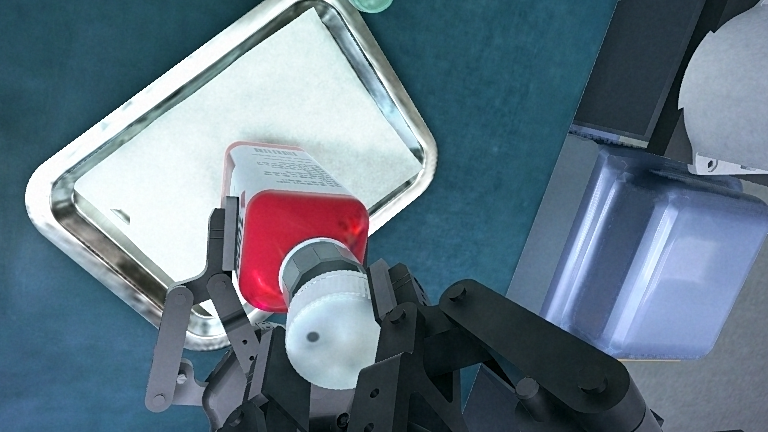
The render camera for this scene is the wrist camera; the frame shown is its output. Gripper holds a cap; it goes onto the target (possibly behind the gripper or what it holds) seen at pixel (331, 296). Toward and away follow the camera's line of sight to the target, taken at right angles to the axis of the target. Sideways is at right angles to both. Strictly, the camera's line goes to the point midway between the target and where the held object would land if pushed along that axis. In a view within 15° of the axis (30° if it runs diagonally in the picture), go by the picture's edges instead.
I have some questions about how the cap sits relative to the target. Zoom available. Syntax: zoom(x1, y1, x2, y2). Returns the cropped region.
zoom(270, 220, 450, 400)
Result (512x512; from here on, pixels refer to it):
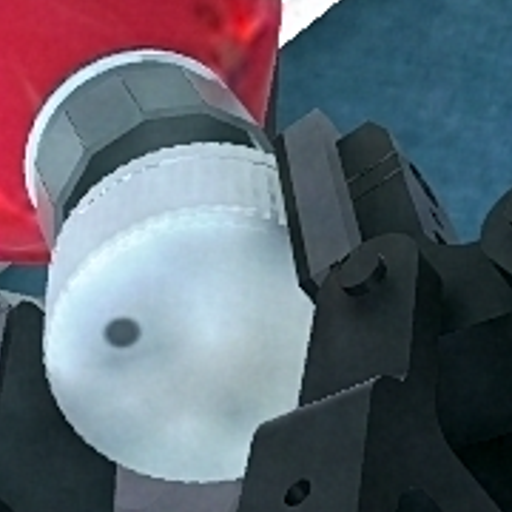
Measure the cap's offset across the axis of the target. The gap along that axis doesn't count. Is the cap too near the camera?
No
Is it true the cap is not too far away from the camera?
No
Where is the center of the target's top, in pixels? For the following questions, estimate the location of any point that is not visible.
[173, 217]
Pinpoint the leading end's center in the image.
[203, 275]
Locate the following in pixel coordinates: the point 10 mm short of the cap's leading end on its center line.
[207, 318]
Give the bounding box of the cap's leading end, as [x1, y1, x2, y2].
[49, 139, 353, 401]
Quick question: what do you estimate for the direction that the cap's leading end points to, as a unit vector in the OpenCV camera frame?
[-0.13, -0.36, 0.92]
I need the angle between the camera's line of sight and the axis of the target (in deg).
33
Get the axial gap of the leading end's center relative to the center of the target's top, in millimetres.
13.3
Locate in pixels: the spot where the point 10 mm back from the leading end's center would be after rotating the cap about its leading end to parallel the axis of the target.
[226, 315]
